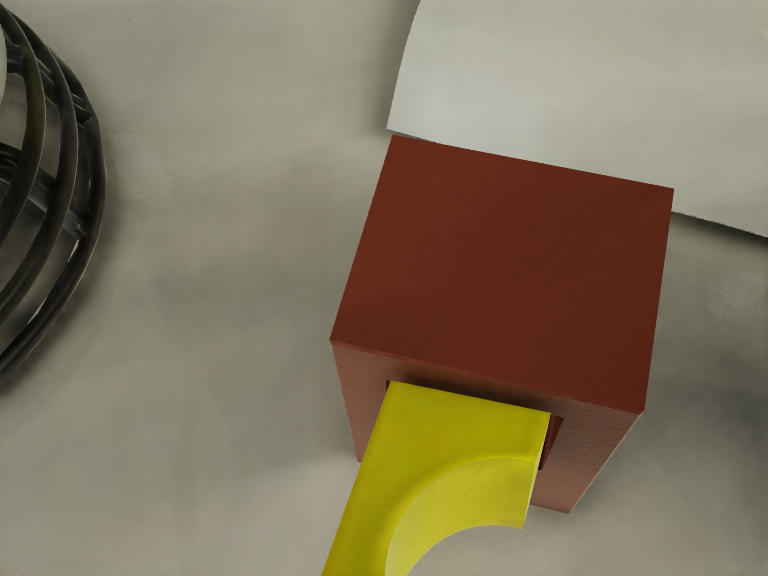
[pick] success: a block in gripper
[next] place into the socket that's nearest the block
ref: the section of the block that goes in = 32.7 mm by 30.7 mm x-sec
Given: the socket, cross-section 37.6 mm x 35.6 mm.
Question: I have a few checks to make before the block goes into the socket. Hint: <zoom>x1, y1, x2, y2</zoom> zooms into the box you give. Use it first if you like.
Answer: <zoom>348, 156, 768, 576</zoom>
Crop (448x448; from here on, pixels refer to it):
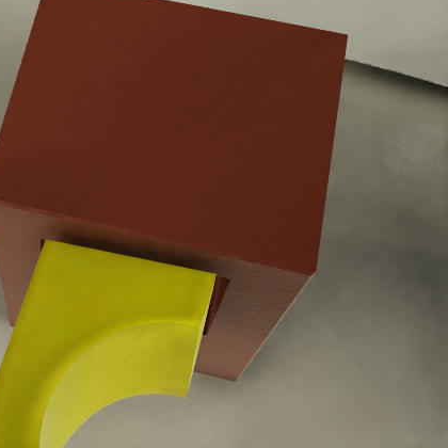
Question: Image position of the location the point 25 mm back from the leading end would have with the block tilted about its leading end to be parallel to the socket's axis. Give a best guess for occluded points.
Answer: [94, 429]
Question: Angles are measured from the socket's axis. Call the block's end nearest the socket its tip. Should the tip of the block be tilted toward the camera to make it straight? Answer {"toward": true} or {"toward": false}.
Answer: {"toward": true}
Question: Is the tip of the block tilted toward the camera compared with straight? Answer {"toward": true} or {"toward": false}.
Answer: {"toward": false}
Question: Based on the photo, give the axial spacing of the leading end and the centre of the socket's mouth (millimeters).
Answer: 3.9 mm
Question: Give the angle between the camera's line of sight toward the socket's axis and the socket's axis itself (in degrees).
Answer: 72 degrees
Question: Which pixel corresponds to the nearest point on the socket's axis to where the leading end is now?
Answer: [123, 307]
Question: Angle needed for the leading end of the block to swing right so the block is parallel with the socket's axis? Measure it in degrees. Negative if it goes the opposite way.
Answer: -3
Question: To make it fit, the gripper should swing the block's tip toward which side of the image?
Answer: Left
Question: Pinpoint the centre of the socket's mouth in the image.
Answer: [127, 288]
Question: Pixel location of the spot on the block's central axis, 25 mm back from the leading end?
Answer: [87, 421]
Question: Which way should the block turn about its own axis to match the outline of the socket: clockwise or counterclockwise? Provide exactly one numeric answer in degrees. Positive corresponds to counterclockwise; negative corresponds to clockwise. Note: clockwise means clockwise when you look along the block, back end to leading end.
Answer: -2
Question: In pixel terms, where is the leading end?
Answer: [125, 292]
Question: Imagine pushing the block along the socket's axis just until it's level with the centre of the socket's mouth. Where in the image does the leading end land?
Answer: [129, 272]
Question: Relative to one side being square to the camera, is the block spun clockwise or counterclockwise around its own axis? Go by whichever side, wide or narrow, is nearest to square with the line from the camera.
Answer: Counterclockwise
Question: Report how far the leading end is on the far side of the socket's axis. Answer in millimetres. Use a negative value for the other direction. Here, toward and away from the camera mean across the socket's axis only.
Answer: -9.8
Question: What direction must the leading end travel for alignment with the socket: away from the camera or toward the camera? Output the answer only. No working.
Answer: Away
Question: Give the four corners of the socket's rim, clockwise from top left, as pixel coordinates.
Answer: [35, 234], [233, 280], [206, 335], [41, 295]
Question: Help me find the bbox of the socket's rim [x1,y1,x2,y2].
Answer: [35, 234, 233, 335]
